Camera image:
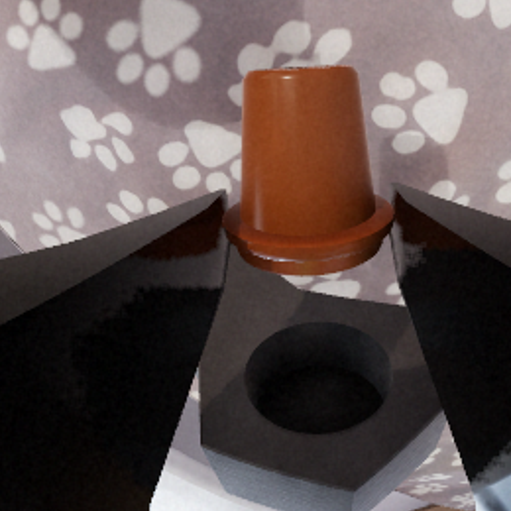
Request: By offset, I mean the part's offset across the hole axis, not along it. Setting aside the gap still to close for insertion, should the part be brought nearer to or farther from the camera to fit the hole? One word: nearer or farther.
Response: nearer

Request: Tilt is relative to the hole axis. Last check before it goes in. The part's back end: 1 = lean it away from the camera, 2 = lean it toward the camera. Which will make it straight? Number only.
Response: 2

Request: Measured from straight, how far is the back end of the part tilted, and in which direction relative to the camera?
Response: 14°, away from the camera

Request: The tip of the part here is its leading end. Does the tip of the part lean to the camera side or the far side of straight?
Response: It leans to the camera side, by 14°.
